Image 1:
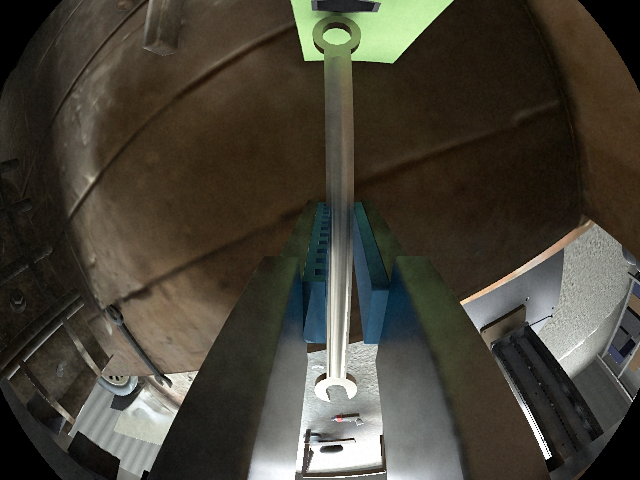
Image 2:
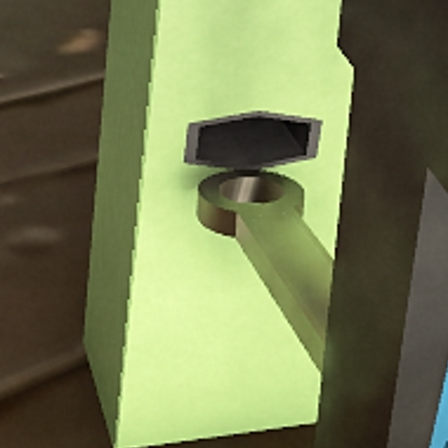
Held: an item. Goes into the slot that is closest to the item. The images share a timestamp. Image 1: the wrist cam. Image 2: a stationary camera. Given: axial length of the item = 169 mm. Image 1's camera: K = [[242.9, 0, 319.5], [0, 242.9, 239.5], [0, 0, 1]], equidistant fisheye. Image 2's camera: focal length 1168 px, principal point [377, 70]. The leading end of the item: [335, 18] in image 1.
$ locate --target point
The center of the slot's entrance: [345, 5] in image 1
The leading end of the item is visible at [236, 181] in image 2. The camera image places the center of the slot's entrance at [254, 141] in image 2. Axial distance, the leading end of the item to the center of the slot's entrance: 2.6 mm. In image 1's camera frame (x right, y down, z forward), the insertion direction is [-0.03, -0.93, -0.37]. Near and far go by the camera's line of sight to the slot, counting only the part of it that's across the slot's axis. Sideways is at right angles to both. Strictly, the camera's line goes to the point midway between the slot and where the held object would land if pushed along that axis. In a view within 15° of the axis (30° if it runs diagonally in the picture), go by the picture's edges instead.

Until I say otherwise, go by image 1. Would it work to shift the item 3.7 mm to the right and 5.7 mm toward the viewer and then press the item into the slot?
No. Tilt the item's rear end 5.5° away from the viewer, pivoting on its leading end. Then make that move, and guide it straight in.

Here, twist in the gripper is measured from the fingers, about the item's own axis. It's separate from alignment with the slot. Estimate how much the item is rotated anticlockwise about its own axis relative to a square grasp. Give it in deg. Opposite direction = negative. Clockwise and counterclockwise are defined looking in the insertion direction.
-0.6

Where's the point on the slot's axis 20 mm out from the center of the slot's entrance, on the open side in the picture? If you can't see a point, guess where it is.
[348, 52]

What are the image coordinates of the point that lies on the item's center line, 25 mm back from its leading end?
[338, 75]

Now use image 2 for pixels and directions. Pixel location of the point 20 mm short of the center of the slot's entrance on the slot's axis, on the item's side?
[292, 201]

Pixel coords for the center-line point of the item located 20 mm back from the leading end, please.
[273, 235]

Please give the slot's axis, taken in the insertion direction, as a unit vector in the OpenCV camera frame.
[-0.38, -0.40, 0.83]

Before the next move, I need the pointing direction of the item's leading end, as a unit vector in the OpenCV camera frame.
[-0.38, -0.32, 0.87]

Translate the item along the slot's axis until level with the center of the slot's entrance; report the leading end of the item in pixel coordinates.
[231, 174]

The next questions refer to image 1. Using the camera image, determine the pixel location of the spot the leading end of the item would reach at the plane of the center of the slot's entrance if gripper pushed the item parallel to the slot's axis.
[335, 13]

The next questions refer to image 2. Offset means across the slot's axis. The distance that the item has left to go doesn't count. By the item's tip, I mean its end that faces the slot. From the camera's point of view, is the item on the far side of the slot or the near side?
The far side
